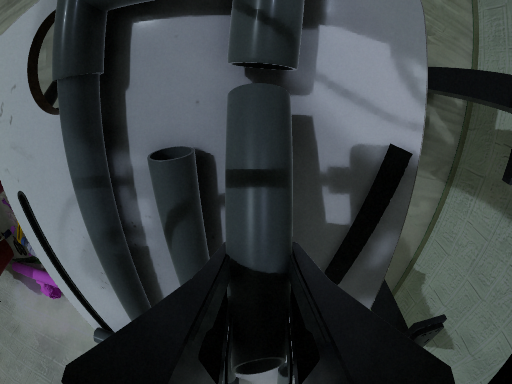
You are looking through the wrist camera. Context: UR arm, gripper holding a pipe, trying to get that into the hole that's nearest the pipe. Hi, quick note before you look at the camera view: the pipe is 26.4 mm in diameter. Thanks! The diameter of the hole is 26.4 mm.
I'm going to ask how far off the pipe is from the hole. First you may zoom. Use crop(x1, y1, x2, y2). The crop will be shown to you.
crop(120, 10, 430, 320)
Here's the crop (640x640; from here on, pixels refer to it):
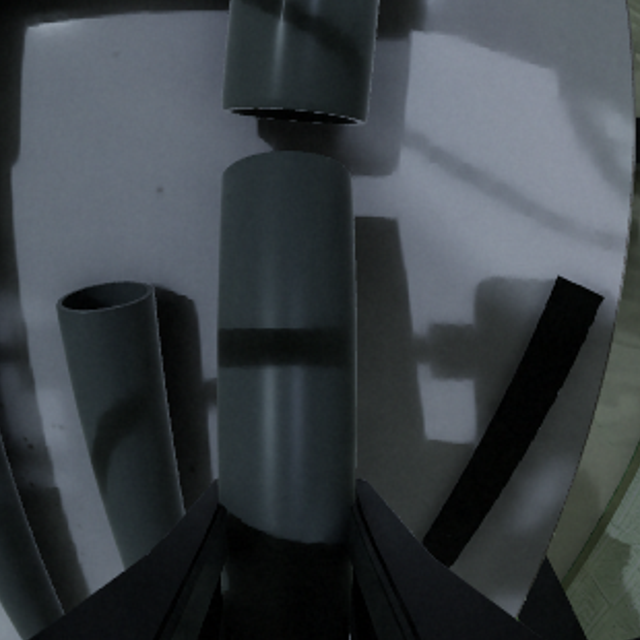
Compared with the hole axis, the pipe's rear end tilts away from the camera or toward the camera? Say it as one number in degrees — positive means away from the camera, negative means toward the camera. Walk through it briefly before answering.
If it were straight, the pipe would be seen about 93° from end-on
It's seen about 66° from end-on
Its rear end leans 93 - 66 = 27° toward the camera, so its leading end points away from the camera
So: -27
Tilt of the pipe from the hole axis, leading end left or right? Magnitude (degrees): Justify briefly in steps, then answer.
Leading end at (286, 179)
50 mm back along its center line: (286, 430)
If it were straight, that would be at (268, 395)
The difference has a component of 19.3 px right
At about 4.67 px/mm, that's 19.3 / 4.67 = 4.1 mm
Its rear end leans asin(4.1 / 50) = 5° that way, so its leading end points left
So: Left, 5 degrees
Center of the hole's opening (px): (294, 115)
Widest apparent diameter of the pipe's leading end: 131 px
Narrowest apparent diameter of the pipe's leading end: 53 px
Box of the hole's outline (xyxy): [231, 107, 357, 122]
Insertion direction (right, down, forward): [0.08, -0.89, -0.46]
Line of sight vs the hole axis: 85 degrees
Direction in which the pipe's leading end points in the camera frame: [0.00, -1.00, 0.01]
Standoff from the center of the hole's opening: 14.4 mm
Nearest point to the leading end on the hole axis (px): (288, 177)
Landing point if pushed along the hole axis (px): (292, 110)
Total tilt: 28 degrees
